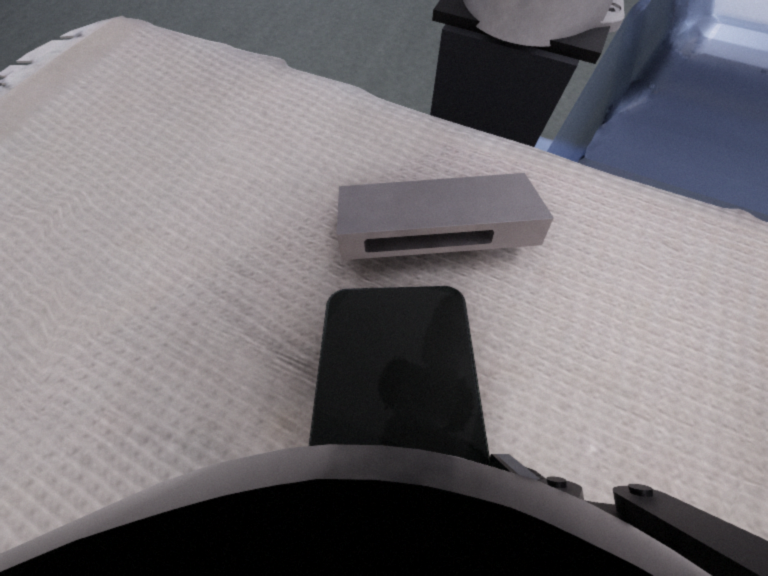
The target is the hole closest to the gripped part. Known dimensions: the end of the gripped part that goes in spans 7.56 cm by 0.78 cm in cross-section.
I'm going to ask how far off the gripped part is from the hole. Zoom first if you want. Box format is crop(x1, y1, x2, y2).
crop(220, 150, 550, 480)
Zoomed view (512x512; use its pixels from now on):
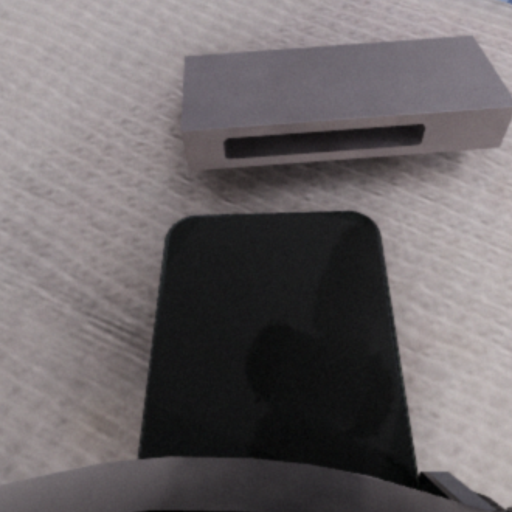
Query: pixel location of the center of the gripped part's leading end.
[271, 216]
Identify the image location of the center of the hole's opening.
[324, 141]
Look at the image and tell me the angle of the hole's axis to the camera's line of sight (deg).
43°
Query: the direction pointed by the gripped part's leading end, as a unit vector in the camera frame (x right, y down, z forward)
[0.01, -0.84, 0.55]
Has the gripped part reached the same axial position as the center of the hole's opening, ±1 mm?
no
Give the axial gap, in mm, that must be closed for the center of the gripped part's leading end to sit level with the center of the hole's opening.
30 mm
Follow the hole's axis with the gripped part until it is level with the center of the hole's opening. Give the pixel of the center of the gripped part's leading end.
[265, 158]
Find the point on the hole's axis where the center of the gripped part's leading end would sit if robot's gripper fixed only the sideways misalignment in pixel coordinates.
[337, 199]
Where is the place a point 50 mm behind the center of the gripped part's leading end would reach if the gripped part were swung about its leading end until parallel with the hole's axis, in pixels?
[285, 343]
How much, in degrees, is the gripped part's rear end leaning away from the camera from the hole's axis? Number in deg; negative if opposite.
6
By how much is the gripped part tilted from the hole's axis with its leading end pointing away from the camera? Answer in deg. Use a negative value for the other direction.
-6
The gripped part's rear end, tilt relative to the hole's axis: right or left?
left
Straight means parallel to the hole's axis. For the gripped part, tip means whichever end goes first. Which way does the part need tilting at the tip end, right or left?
Left
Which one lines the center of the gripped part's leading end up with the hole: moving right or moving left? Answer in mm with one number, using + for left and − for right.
-24
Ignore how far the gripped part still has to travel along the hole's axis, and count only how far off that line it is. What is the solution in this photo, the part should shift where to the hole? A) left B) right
B
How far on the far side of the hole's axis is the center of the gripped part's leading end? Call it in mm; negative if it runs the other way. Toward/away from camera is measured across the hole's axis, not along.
3
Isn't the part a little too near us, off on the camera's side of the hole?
No
